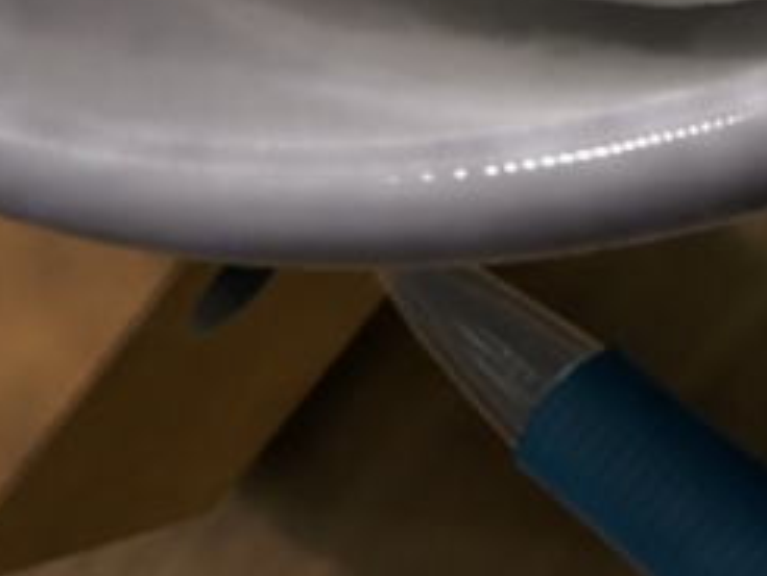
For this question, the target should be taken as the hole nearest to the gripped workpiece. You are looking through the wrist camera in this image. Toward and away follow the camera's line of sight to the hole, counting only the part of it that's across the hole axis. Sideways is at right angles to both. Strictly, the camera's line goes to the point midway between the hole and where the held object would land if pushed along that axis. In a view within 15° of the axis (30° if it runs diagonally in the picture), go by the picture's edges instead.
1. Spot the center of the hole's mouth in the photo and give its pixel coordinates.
[241, 280]

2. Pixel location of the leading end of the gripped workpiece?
[393, 252]

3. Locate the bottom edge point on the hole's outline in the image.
[193, 332]

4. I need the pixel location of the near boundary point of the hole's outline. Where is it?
[222, 266]

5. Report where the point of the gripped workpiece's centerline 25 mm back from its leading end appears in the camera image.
[654, 482]

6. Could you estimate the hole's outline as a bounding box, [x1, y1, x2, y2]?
[189, 226, 291, 332]

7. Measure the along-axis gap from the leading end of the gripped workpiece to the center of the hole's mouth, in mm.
5.5 mm

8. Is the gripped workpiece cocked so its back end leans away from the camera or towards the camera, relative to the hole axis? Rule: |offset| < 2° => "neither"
towards

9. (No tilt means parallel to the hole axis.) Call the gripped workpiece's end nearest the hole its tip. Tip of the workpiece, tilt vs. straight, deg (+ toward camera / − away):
-13°

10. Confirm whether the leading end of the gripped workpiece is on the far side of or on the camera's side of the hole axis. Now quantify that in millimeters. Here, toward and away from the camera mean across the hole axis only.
far side, 4.6 mm

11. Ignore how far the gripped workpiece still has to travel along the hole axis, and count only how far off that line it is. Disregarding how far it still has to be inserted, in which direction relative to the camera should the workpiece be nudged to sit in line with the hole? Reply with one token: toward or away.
toward

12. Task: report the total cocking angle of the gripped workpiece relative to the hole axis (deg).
13°
